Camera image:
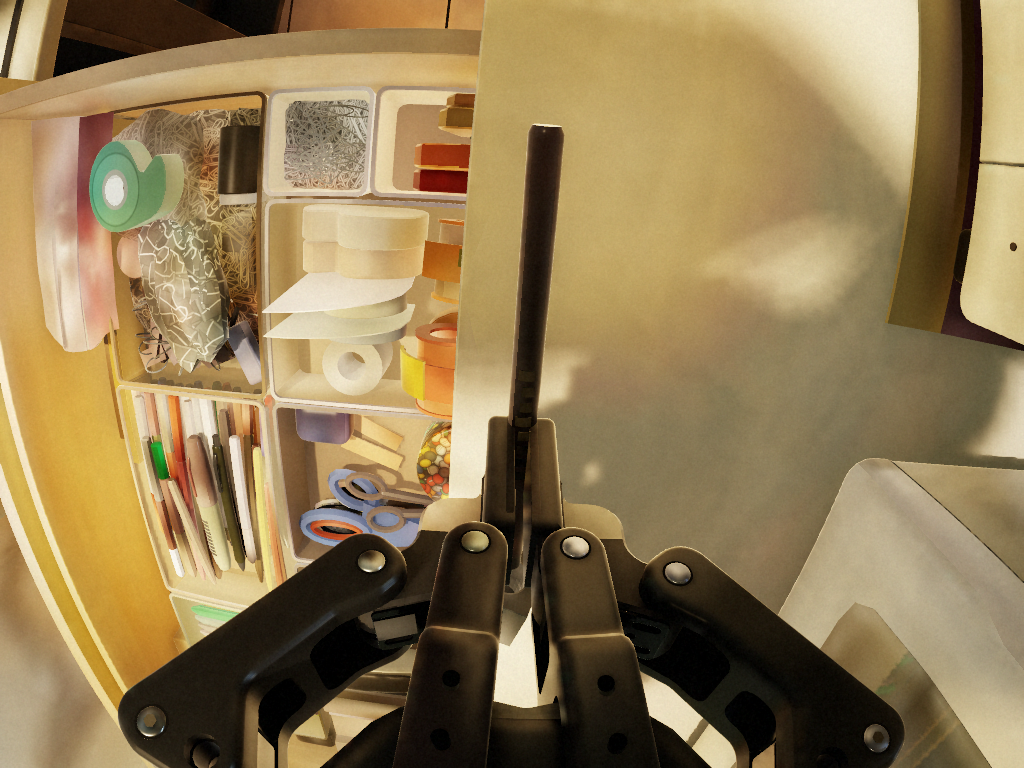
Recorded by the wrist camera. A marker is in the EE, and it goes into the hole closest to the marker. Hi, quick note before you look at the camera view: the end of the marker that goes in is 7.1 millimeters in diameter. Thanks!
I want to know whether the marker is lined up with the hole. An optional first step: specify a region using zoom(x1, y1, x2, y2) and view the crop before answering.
zoom(460, 530, 560, 630)
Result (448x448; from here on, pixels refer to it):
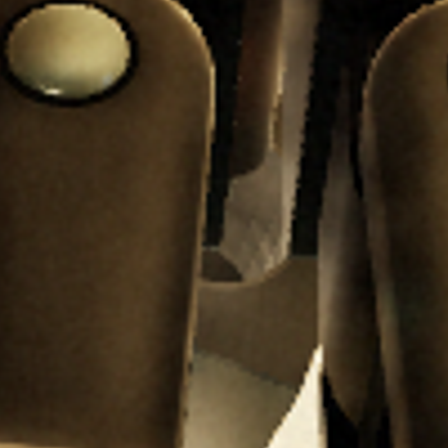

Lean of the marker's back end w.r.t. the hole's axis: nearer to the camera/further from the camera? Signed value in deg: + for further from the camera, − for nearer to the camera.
11

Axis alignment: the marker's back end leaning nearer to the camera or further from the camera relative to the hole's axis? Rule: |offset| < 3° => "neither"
Further

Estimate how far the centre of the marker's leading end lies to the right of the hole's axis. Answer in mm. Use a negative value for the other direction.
-0.2
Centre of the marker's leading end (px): [218, 198]
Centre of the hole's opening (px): [219, 204]
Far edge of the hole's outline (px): [248, 134]
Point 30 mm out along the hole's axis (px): [297, 16]
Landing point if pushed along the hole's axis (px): [215, 207]
